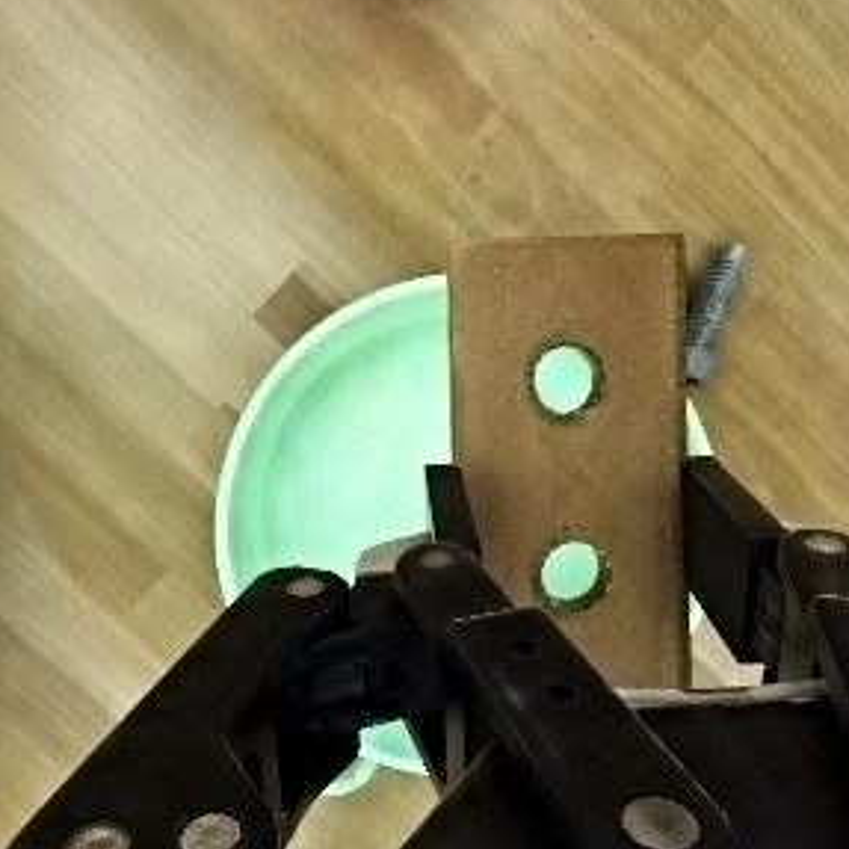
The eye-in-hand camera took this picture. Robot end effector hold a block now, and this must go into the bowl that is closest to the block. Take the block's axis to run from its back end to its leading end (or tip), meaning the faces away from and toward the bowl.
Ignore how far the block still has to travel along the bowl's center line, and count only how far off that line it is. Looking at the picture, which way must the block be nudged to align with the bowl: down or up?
Down

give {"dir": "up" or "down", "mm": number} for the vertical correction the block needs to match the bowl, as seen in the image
{"dir": "down", "mm": 28.2}

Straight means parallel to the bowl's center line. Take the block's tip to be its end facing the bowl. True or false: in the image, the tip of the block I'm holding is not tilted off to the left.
True

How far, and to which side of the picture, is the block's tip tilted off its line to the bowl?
4.2° to the right
